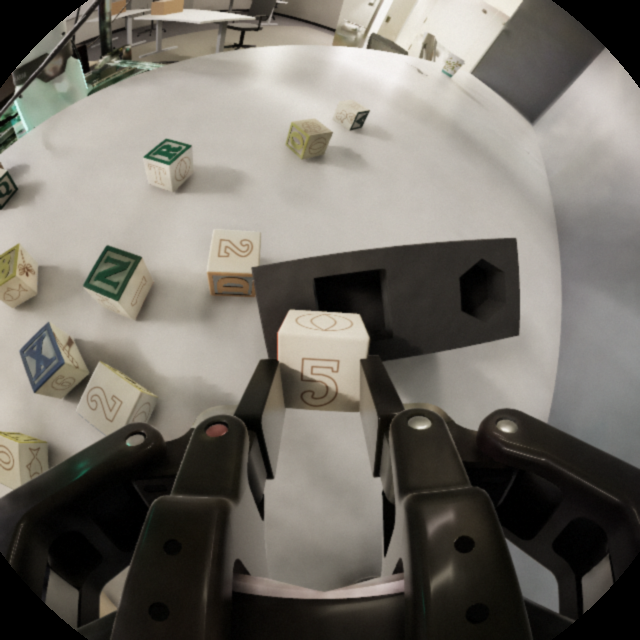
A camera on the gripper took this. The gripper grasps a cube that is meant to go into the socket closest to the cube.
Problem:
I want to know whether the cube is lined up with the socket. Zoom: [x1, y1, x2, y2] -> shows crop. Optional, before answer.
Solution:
[160, 210, 420, 470]
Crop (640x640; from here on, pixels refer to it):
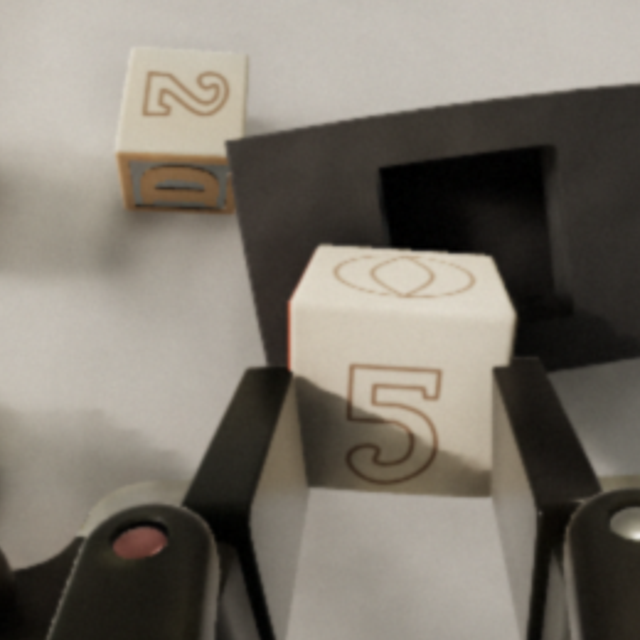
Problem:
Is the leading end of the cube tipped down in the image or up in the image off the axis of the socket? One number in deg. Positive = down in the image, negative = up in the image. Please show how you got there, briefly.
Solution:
Leading end at (400, 329)
30 mm back along its center line: (396, 409)
If it were straight, that would be at (397, 393)
The difference has a component of 15.6 px down in the image
At about 6.65 px/mm, that's 15.6 / 6.65 = 2.3 mm
Its back end leans asin(2.3 / 30) = 4° that way, so its leading end points up in the image
Answer: -4
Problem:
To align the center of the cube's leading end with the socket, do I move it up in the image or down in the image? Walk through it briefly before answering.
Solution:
Leading end at (400, 329), socket at (478, 243)
Gap along the axis ≈ 3.2 mm
Pushed straight in, it lands at (400, 324)
Its miss has a component of 80.9 px down in the image
Scale that way ≈ 5.37 px/mm
Offset = 80.9 / 5.37 = 15.1 mm
Answer: up
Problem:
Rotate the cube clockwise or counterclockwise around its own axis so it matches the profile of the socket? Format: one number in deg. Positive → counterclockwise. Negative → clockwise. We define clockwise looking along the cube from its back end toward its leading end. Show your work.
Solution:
Across its leading end, its midline runs from (315, 323) to (485, 334)
Matched to the socket, that would run from (316, 340) to (485, 317)
So it's rolled about 12° clockwise
Answer: 12
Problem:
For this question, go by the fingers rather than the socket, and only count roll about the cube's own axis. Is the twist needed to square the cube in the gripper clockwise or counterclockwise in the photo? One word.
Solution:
counterclockwise
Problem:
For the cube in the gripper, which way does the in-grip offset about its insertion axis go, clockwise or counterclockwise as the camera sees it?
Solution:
clockwise
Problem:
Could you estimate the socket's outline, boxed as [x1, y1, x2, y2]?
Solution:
[373, 143, 574, 341]
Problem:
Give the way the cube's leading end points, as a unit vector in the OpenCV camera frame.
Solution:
[0.03, -0.29, 0.96]
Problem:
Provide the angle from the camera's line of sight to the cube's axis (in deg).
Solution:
22°
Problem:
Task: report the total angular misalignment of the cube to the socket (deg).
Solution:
4°
